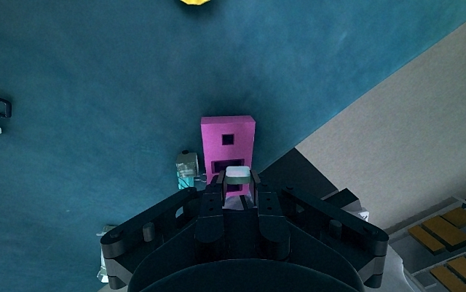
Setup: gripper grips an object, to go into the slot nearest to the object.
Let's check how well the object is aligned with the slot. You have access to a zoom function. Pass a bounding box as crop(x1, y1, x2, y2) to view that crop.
crop(190, 120, 290, 220)
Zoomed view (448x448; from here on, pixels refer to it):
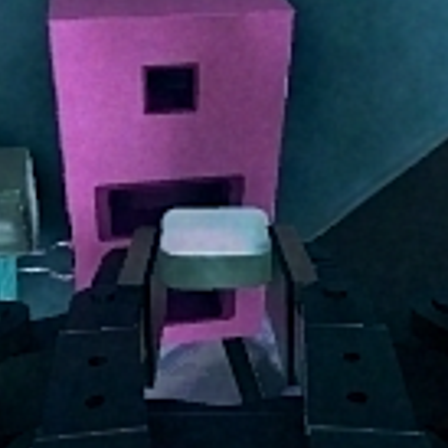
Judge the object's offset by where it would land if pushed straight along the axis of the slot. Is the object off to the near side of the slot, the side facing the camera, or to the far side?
far
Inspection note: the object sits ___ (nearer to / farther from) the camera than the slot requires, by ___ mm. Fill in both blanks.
Farther from, 2.6 mm
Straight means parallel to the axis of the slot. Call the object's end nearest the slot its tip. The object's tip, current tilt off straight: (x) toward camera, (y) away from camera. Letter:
y
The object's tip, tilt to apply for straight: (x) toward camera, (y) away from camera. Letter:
x
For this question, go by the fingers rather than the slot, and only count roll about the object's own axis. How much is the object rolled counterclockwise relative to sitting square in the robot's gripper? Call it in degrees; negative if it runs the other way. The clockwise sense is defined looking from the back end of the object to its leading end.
-0.1
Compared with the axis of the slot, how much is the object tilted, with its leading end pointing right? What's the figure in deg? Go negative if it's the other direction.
8.0
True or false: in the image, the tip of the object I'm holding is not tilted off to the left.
True
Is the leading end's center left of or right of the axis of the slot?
right
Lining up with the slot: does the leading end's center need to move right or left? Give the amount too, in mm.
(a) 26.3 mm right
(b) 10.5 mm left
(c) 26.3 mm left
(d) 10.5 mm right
b
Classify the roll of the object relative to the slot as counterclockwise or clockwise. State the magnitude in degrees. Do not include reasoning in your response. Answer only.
counterclockwise, 2.0 degrees
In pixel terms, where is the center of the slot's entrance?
(170, 208)
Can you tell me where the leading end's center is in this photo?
(214, 224)
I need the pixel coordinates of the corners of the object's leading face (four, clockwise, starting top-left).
(164, 208), (264, 207), (264, 240), (166, 241)
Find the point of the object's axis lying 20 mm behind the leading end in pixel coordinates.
(215, 267)
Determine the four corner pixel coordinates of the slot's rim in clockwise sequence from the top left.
(107, 189), (231, 180), (228, 225), (110, 235)
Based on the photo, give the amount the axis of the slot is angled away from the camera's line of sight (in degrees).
39.0 degrees
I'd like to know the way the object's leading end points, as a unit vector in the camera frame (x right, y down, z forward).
[0.03, -0.33, 0.94]
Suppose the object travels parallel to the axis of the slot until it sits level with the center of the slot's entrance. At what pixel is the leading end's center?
(209, 206)
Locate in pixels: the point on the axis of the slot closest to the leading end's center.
(174, 226)
